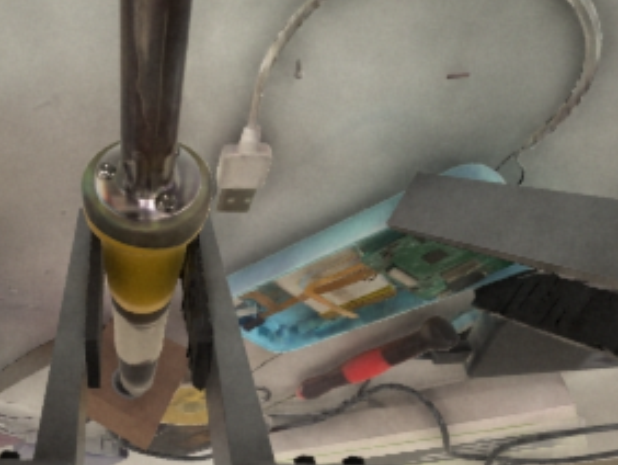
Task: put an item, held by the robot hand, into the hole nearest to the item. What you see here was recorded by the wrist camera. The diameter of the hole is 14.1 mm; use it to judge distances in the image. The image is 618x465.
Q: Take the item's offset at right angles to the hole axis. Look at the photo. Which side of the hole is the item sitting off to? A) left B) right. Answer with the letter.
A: B

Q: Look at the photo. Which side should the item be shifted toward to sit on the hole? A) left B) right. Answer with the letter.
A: A

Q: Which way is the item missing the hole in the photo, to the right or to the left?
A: It's missing it to the right.

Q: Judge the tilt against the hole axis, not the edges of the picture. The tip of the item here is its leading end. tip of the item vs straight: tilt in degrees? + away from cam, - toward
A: +2°

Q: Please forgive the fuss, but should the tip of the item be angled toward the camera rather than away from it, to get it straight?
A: Yes

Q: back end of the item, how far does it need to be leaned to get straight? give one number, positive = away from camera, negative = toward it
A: +2°

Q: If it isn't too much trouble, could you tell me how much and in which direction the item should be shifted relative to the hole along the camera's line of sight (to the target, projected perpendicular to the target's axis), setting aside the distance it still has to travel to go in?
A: 7.5 mm away from the camera

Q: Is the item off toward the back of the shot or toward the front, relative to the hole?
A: Toward the front

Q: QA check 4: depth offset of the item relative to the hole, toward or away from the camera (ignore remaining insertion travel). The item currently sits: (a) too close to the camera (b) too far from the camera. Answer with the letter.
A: a

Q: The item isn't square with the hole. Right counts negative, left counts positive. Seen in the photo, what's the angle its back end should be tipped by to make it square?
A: -6°

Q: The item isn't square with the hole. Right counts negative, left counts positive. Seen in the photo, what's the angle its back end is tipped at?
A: 6°
